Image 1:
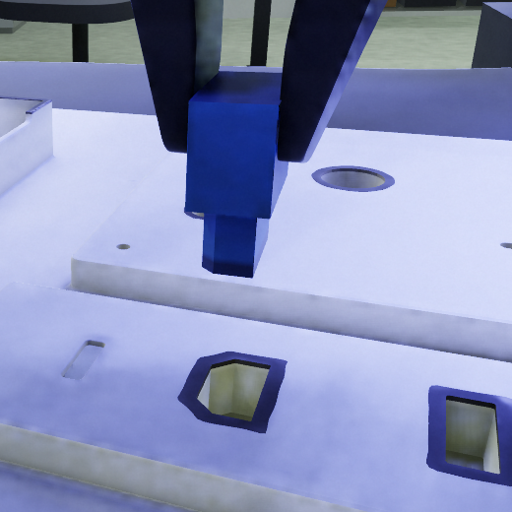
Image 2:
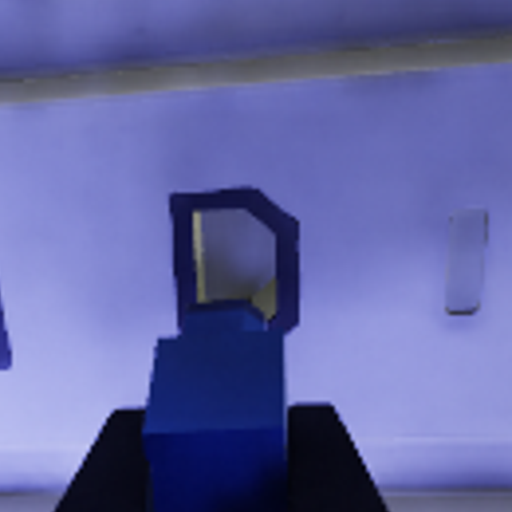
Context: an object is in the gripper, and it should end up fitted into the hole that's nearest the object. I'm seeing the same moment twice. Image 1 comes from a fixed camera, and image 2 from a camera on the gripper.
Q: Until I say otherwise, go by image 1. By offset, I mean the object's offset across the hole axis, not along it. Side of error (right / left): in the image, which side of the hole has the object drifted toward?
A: Left
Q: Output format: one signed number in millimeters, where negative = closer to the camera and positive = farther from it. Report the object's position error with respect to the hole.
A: -2.7
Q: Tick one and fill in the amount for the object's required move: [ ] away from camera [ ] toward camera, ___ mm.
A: Away from camera, 2.7 mm
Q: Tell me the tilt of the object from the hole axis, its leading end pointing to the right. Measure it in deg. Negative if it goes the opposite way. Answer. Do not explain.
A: 1
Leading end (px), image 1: (234, 254)
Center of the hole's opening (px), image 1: (232, 386)
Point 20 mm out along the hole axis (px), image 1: (240, 283)
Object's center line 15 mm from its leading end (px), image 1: (240, 163)
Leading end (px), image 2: (231, 367)
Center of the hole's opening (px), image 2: (235, 277)
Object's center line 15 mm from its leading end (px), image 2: (226, 448)
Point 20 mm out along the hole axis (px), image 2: (228, 359)
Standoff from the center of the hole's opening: 26.3 mm
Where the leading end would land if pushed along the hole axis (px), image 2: (240, 256)
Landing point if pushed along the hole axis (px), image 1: (224, 393)
